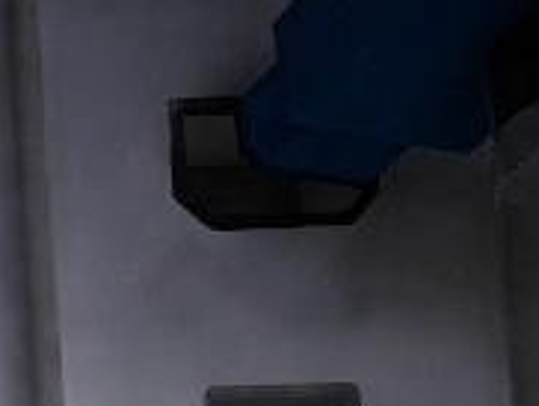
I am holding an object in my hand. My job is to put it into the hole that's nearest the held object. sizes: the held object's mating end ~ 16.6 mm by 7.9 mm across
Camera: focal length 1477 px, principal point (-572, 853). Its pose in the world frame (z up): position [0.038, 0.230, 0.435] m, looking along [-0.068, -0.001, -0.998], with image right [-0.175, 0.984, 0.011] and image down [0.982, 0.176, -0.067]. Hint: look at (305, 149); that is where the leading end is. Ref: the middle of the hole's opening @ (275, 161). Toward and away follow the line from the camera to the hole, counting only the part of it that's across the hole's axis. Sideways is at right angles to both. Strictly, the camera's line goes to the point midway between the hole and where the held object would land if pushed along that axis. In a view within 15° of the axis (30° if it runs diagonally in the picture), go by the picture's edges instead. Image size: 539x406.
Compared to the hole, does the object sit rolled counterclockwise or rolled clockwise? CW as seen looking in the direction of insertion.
Clockwise
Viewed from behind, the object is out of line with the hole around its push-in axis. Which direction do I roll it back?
Counterclockwise
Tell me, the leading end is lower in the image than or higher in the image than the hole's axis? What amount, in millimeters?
1 mm lower
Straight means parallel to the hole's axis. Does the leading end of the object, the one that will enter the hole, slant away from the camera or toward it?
toward
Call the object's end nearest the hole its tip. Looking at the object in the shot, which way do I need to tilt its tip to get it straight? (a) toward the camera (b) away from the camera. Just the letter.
b
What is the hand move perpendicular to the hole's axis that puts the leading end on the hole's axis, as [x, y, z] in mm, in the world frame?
[-1.1, -0.7, 0.0]
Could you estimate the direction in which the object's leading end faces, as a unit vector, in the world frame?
[0.20, -0.14, -0.97]
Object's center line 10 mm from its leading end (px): (379, 80)
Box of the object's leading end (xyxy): [233, 107, 374, 188]
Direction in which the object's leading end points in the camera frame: [-0.19, 0.24, 0.95]
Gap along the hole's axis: 5 mm
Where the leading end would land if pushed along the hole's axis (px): (279, 171)
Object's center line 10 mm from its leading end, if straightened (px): (365, 95)
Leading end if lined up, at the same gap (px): (300, 138)
